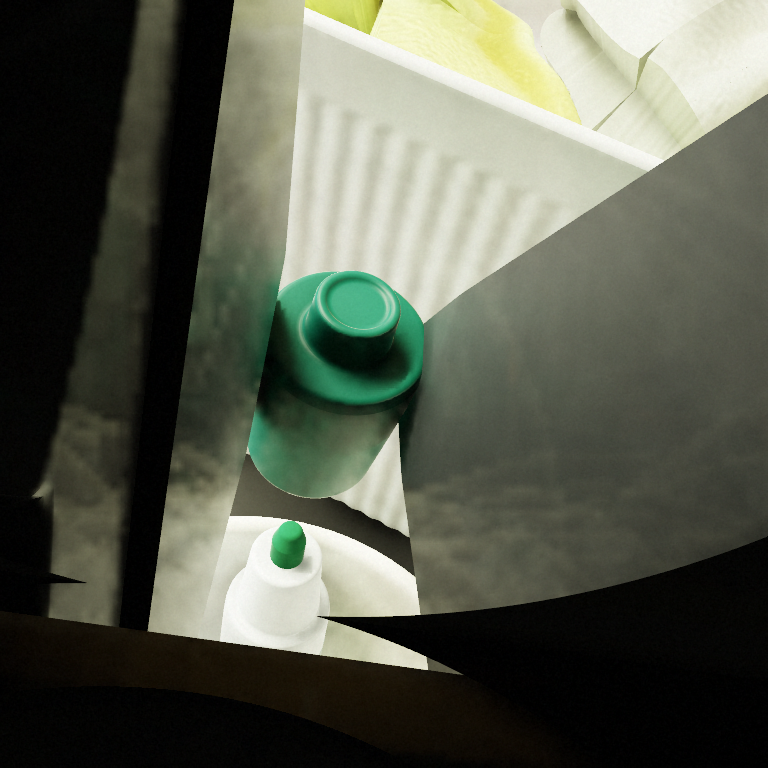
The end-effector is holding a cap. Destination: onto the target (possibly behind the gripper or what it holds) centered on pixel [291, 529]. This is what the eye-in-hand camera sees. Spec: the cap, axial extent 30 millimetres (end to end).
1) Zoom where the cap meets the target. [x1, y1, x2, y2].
[120, 280, 460, 620]
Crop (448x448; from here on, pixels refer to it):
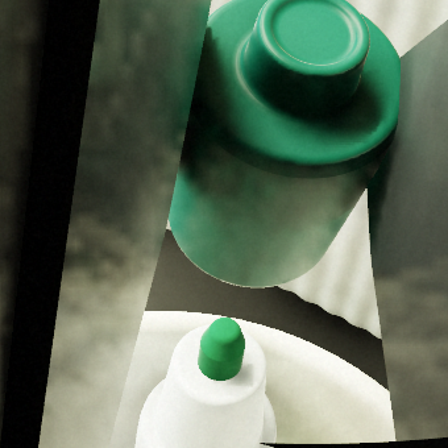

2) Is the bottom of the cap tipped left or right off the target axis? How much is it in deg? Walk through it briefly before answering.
Bottom at x=251, y=215
20 mm back along its center line: x=288, y=96
If it were straight, that would be at x=276, y=92
The difference has a component of 12.1 px right
At about 11.42 px/mm, that's 12.1 / 11.42 = 1.1 mm
Its top leans asin(1.1 / 20) = 3° that way, so its bottom points left
Final answer: left, 3°

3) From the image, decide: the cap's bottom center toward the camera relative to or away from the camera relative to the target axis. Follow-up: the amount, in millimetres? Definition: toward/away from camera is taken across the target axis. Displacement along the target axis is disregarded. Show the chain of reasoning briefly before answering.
Bottom at x=251, y=215, target at x=225, y=329
Gap along the axis ≈ 19.5 mm
Pushed straight on, it lands at x=232, y=307
Its miss has a component of 22.5 px away from the camera
Scale that way ≈ 7.9 px/mm
Offset = 22.5 / 7.9 = 2.8 mm
Final answer: away, 2.8 mm

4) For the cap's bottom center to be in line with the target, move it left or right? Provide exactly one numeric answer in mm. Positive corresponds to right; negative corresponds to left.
-0.3
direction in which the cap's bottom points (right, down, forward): [-0.22, 0.57, 0.79]
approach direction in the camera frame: [-0.17, 0.59, 0.79]
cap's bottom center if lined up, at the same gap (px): x=244, y=238
